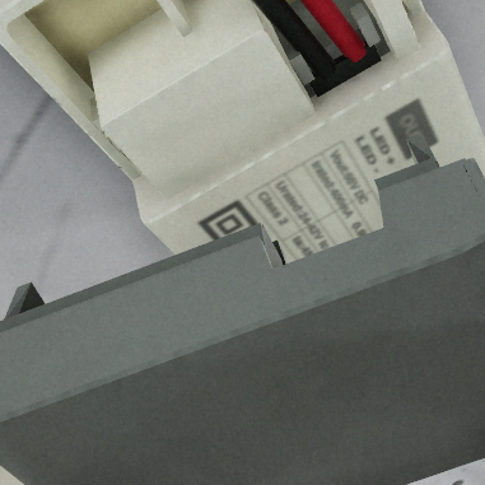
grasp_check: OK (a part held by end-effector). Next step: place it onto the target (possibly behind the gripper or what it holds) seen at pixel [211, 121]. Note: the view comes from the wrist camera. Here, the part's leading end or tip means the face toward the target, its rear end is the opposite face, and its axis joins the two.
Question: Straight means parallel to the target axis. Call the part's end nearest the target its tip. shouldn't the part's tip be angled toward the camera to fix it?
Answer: yes
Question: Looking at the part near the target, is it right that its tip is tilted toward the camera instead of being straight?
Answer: No
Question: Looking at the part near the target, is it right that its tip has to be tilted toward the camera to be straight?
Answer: Yes
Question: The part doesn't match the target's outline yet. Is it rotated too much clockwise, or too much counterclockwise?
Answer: It's rotated too much clockwise.
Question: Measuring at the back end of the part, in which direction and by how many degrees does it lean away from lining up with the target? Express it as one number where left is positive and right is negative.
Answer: +6°
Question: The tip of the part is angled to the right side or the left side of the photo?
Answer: It is angled to the right side.
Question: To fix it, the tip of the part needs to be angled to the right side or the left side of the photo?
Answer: It needs to be angled to the left side.
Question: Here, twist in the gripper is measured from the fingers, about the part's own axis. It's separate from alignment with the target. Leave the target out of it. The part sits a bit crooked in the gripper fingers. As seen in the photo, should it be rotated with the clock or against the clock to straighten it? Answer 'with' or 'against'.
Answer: against
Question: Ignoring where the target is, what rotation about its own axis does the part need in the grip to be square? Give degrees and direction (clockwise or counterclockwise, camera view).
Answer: 14° counterclockwise
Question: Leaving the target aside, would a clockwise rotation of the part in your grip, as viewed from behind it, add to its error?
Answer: Yes
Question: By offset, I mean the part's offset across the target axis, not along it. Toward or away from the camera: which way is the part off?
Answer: Away from the camera
